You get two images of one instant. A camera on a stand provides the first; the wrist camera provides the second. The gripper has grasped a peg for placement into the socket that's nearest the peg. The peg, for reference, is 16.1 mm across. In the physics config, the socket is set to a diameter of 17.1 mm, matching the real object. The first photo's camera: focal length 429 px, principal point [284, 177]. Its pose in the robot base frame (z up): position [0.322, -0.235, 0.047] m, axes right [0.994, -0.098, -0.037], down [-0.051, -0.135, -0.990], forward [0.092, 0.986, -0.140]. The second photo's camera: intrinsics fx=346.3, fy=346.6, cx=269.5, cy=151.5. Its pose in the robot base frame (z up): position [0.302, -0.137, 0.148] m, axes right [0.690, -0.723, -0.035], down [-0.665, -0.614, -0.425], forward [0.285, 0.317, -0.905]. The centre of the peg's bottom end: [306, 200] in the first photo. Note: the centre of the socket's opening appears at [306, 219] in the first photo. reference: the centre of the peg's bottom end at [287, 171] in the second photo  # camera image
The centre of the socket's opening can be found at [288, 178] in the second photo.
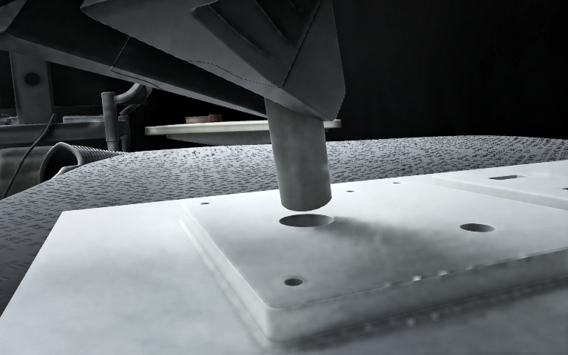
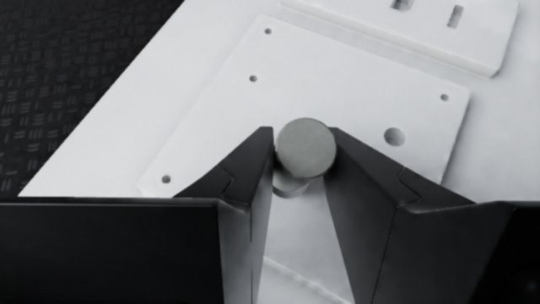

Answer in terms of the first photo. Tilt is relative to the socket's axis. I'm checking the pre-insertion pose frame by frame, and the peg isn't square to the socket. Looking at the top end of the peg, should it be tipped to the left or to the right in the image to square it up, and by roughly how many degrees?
To the right, about 5°
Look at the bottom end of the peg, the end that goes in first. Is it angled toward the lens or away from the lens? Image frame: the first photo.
away
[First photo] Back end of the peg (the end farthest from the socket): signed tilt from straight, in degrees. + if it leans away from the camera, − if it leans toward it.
-15°
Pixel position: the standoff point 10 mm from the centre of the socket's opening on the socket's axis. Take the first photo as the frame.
[305, 188]
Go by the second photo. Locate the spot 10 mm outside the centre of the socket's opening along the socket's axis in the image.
[288, 169]
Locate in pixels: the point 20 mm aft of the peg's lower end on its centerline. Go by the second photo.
[293, 164]
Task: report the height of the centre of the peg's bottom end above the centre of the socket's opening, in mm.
6.2 mm
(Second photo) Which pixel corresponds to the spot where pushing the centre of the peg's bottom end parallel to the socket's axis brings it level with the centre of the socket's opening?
[287, 177]
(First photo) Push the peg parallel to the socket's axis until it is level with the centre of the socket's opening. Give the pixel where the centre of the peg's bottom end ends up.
[307, 219]
